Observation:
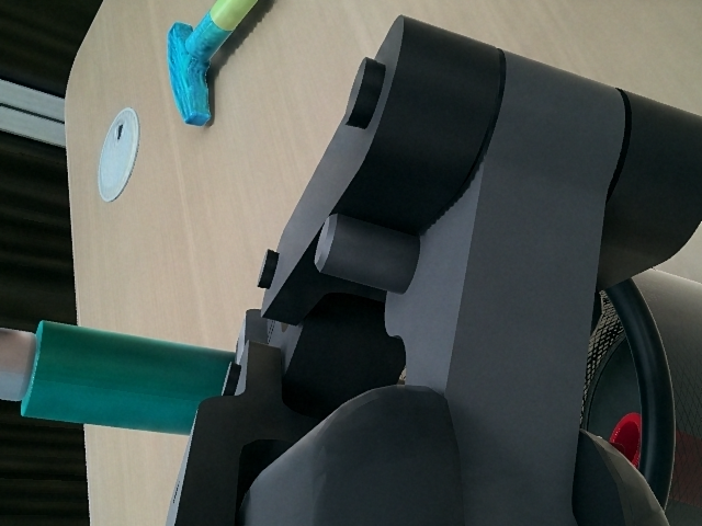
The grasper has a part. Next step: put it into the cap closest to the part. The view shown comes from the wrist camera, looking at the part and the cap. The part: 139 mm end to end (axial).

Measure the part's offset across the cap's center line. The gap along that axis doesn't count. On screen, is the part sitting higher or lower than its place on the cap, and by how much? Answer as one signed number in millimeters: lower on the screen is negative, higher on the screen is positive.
-1 mm
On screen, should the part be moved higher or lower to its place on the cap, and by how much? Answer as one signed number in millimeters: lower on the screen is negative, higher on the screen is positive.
+1 mm
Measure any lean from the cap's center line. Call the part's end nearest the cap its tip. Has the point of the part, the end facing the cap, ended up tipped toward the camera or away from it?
Away from it
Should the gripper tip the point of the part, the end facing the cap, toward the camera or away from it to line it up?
Toward the camera
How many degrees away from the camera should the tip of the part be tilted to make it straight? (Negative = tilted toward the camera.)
-18.3°
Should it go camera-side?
No.
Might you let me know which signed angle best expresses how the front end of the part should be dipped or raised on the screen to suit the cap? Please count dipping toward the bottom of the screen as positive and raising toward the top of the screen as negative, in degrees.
+8.7°
